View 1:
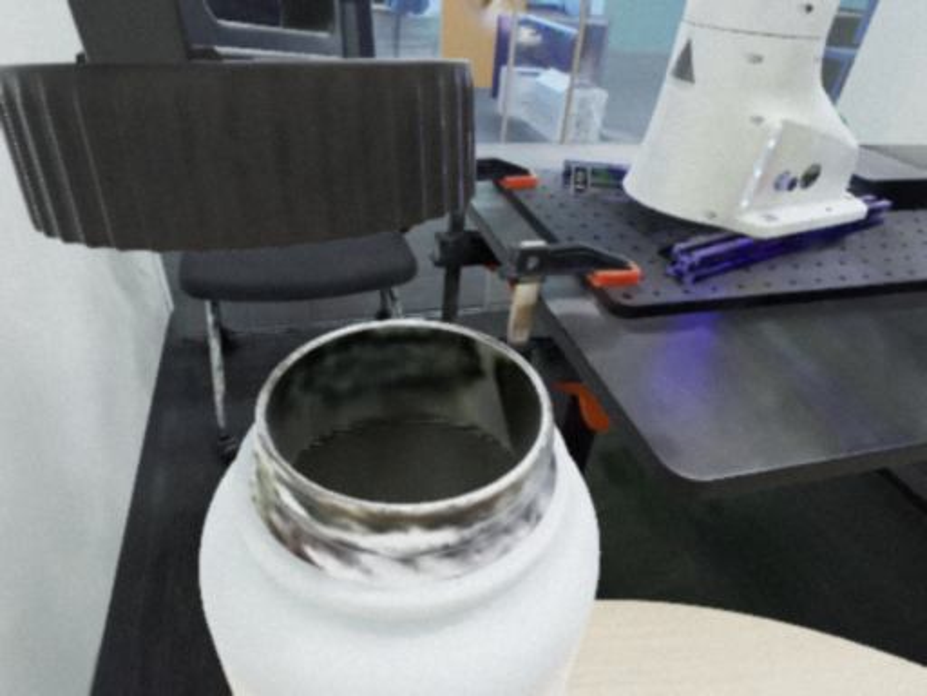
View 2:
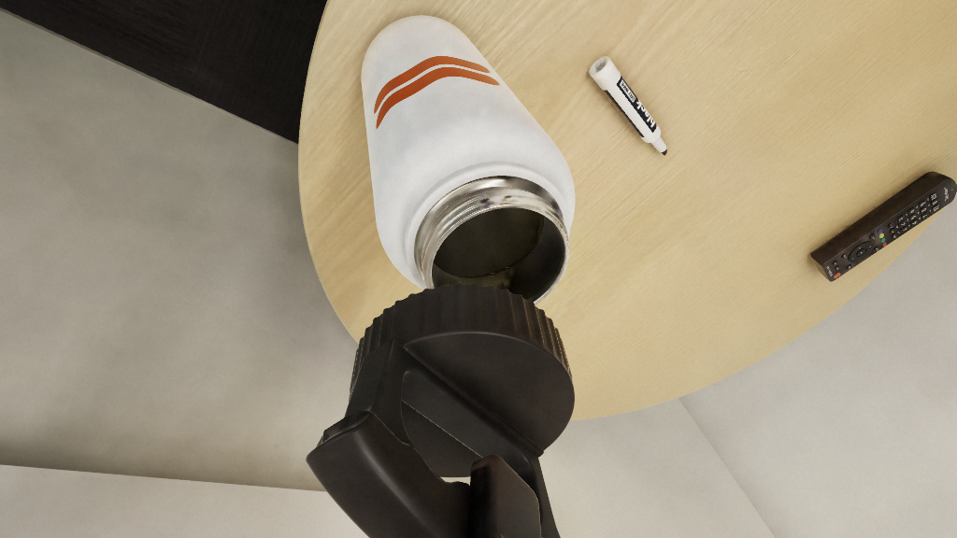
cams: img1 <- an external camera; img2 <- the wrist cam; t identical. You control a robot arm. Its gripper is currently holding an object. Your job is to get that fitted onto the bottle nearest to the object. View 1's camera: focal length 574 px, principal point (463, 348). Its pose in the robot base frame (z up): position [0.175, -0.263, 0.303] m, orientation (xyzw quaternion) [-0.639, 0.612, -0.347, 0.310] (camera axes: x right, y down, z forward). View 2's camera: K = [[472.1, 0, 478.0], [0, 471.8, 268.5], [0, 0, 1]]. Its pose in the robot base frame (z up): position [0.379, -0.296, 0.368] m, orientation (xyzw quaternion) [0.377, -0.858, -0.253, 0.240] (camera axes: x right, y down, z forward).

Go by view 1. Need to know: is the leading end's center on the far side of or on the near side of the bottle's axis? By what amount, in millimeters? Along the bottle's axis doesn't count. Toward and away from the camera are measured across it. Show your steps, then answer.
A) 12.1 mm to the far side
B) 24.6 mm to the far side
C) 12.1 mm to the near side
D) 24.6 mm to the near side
View 1: leading end at (274, 196), bottle at (407, 394)
View 2: leading end at (460, 364), bottle at (500, 268)
Let g be the gap along the axis, d the offset away from view 1's camera, and s the offset to the right in view 1
s ≈ -21.6 mm
In view 1 it looks 33.8 mm out along the axis: 0.77 g + 0.63 d + 0.08 s = 33.8
In view 2 it looks 24.8 mm out along the axis: 0.67 g - 0.64 d - 0.38 s = 24.8
Solving: g = 36.3 mm, d = 12.1 mm
=> A

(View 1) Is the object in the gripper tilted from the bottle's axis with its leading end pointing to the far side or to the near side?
near side
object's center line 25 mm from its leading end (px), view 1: (249, 29)
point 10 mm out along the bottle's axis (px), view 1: (407, 353)
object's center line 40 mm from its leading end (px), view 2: (466, 475)
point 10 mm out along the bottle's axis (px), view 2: (507, 284)
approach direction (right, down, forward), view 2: [-0.22, -0.62, 0.76]
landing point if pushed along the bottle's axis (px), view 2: (443, 293)
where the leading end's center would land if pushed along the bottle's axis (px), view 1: (296, 366)
